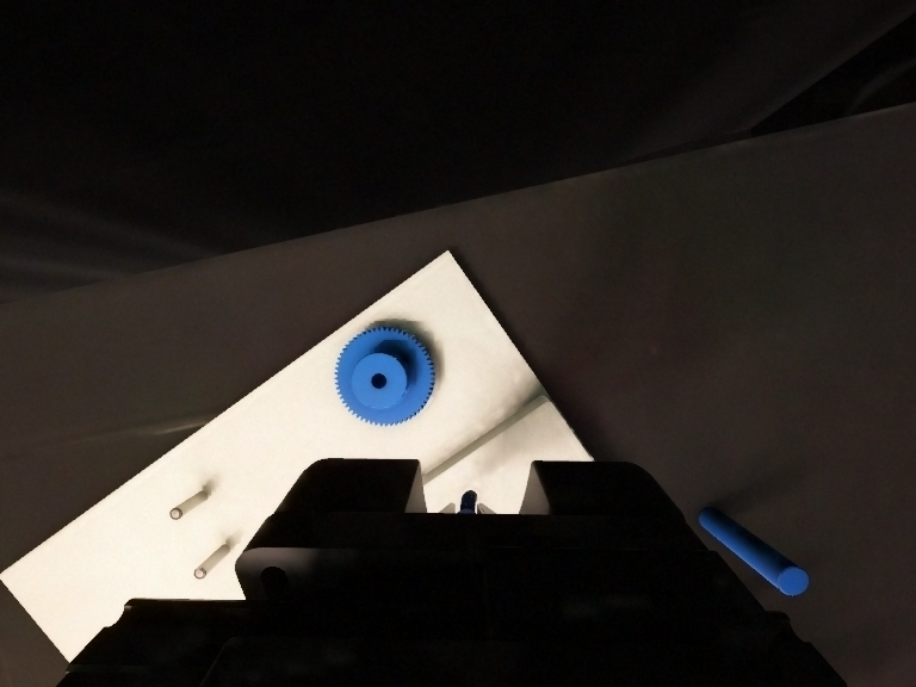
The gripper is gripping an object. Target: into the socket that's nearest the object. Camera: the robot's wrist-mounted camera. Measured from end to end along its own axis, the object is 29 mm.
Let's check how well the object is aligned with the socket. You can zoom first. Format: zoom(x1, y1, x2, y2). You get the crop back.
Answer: zoom(400, 420, 520, 540)
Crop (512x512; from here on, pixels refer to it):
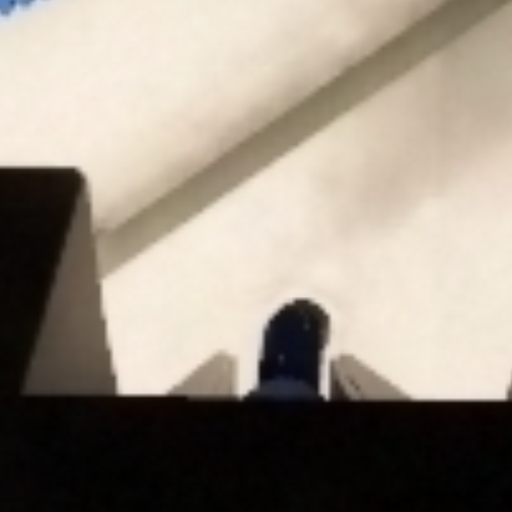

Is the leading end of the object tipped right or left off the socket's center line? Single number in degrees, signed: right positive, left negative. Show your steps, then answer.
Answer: Leading end at x=292, y=335
10 mm back along its center line: x=289, y=378
If it were straight, that would be at x=295, y=383
The difference has a component of 5.3 px left
At about 7.94 px/mm, that's 5.3 / 7.94 = 0.7 mm
Its back end leans asin(0.7 / 10) = 4° that way, so its leading end points right
Answer: 4

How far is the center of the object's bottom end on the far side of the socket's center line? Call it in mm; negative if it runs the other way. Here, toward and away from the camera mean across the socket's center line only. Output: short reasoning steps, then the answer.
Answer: Leading end at x=292, y=335, socket at x=301, y=329
Gap along the axis ≈ 13.7 mm
Pushed straight in, it lands at x=290, y=278
Its miss has a component of 52.0 px closer to the camera
Scale that way ≈ 6.63 px/mm
Offset = 52.0 / 6.63 = 7.8 mm
Answer: -7.8

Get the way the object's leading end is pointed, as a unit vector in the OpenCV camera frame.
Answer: [0.08, 0.00, 1.00]
